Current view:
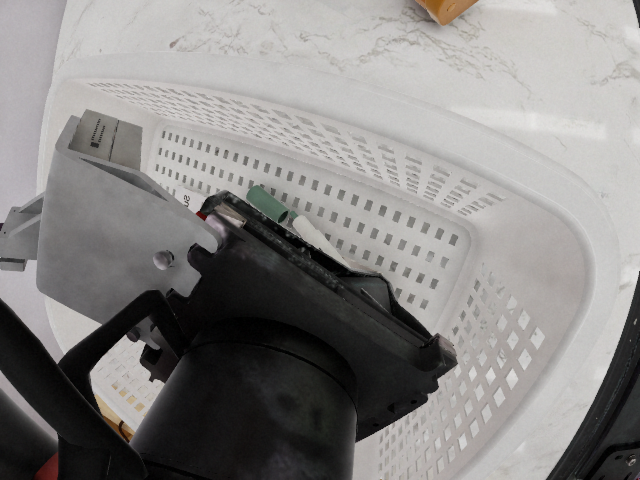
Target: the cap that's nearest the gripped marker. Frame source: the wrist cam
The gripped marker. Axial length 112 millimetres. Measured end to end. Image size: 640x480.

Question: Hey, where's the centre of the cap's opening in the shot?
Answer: [283, 216]
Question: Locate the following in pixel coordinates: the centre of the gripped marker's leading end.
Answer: [291, 211]
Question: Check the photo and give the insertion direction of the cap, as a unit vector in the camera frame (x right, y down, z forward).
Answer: [-0.77, -0.61, 0.21]
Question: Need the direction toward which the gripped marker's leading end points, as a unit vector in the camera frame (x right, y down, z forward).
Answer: [-0.59, -0.71, 0.39]
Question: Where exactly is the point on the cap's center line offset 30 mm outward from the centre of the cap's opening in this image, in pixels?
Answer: [316, 244]
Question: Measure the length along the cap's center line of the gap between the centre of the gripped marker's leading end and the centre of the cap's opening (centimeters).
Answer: 0.32 cm
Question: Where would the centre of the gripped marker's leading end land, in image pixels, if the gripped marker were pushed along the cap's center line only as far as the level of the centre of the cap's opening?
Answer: [287, 209]
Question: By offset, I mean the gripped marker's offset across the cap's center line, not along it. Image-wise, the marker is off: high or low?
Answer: High
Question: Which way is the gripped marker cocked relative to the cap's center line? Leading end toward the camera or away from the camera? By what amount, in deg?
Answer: away, 11.0°
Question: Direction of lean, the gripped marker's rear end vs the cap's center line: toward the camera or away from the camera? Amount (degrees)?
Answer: toward, 11.0°
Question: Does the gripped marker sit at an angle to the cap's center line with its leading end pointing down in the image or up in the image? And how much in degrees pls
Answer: up, 10.9°
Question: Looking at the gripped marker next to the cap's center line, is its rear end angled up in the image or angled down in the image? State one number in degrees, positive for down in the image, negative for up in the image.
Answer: 10.9
